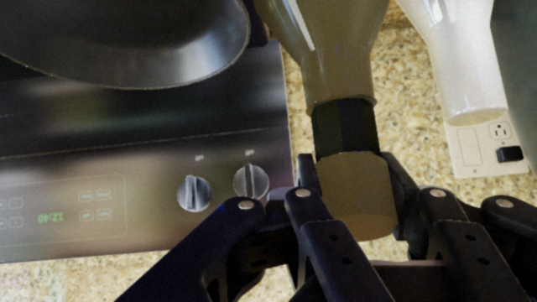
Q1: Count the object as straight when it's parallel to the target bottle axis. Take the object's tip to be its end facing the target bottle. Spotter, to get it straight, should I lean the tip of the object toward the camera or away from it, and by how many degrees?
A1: Toward the camera, 17.5°

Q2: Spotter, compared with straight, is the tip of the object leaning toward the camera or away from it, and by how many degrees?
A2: Away from the camera, 17.5°
